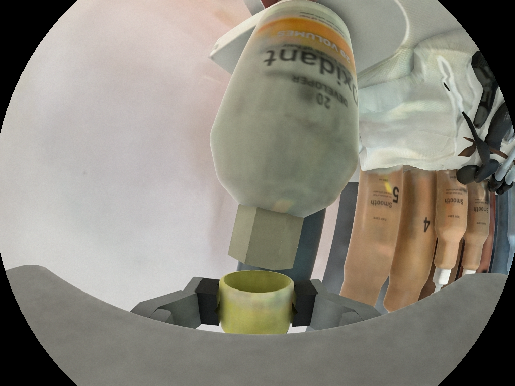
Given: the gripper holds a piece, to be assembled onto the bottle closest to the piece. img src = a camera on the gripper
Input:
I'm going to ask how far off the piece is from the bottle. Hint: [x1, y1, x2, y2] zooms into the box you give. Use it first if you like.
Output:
[210, 240, 320, 350]
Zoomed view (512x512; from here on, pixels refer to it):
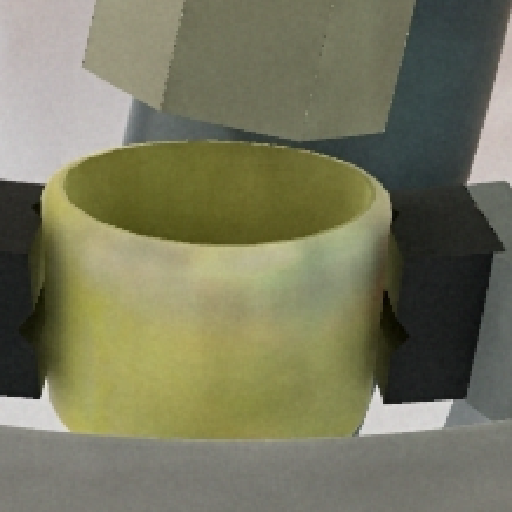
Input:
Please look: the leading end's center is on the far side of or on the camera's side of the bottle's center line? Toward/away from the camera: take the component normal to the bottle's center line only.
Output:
far side
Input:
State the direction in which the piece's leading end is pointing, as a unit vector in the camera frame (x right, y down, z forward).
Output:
[0.03, -0.99, 0.13]
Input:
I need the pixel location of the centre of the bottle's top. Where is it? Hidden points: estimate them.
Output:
(234, 89)
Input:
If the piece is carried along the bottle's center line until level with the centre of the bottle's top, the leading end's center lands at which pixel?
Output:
(241, 81)
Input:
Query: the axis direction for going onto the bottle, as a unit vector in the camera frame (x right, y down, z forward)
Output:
[0.21, -0.97, 0.12]
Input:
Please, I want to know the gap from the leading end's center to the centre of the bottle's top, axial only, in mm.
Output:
10.9
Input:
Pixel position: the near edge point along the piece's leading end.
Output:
(201, 253)
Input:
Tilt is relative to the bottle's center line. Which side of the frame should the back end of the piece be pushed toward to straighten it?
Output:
Left
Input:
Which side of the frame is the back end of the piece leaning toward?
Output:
Right
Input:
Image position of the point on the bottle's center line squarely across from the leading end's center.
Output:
(209, 196)
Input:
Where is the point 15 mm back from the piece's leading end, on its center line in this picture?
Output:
(212, 316)
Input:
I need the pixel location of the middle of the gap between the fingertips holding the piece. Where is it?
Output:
(213, 240)
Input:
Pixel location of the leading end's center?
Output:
(217, 184)
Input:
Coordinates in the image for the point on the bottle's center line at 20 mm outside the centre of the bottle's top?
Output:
(189, 279)
